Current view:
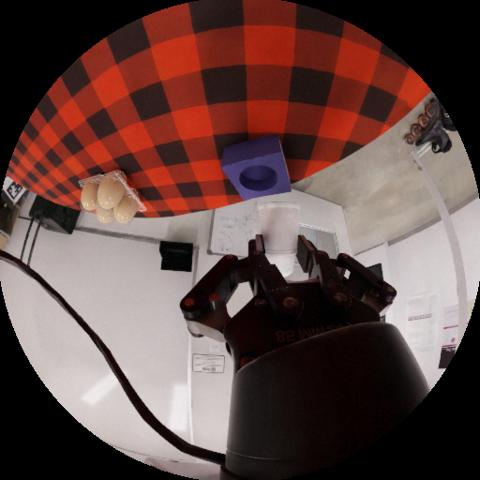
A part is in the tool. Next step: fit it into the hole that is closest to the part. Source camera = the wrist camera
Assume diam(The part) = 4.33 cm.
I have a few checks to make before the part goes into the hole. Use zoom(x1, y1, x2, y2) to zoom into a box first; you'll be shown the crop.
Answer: zoom(210, 120, 380, 290)
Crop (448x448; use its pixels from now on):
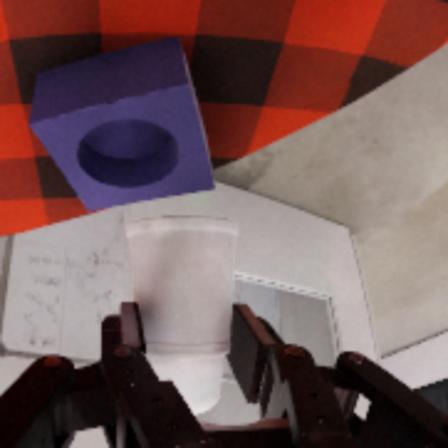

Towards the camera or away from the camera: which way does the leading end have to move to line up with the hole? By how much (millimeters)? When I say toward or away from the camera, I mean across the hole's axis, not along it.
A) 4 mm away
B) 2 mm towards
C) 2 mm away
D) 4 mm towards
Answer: A

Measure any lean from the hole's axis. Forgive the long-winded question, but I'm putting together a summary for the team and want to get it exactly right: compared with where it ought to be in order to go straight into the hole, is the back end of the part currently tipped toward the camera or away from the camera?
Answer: Away
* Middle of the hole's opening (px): (128, 156)
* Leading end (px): (181, 224)
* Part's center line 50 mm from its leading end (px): (183, 355)
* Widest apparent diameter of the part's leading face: 112 px
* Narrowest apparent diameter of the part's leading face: 18 px
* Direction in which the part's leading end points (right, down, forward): [-0.01, -1.00, -0.05]
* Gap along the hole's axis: 41 mm
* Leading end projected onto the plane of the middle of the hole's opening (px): (174, 148)
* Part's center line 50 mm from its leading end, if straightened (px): (189, 349)
